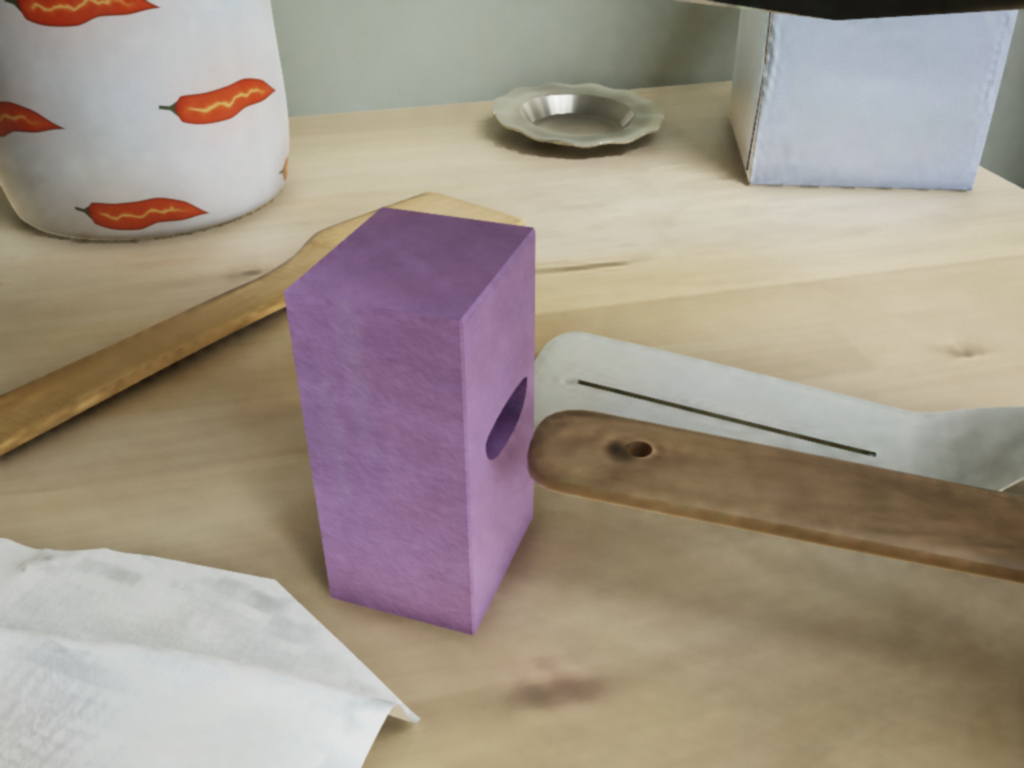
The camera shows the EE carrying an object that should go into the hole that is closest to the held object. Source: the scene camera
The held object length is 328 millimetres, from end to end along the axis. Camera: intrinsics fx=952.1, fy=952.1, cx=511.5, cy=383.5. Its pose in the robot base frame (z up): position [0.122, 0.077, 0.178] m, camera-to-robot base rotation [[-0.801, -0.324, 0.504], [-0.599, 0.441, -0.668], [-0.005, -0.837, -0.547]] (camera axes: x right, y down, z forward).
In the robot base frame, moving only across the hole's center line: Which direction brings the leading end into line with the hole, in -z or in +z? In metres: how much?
0.0020 m +z
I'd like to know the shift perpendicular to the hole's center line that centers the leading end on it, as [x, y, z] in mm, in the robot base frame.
[1.5, -4.6, 2.0]
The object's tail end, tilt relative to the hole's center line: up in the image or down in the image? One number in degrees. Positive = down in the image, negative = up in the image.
0
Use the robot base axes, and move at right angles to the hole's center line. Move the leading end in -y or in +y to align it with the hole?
-y
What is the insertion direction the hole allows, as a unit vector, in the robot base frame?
[0.95, 0.30, 0.00]
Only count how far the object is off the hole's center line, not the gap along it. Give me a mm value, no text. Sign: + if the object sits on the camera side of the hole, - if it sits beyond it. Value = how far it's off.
2.6
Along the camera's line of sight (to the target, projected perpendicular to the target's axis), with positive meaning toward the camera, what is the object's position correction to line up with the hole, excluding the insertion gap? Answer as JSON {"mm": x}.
{"mm": -2.6}
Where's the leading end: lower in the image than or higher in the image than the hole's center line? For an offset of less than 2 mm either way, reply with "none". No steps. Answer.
Lower
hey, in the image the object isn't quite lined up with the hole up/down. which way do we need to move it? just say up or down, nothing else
up
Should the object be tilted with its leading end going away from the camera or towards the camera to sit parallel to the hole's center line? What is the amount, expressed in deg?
1° away
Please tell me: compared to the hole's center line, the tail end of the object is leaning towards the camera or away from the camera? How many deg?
1° away
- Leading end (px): [534, 446]
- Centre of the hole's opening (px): [507, 421]
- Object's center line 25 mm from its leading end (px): [640, 468]
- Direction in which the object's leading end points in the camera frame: [-0.95, -0.17, 0.27]
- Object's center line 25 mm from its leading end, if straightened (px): [640, 468]
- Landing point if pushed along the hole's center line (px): [500, 439]
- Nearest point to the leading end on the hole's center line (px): [540, 428]
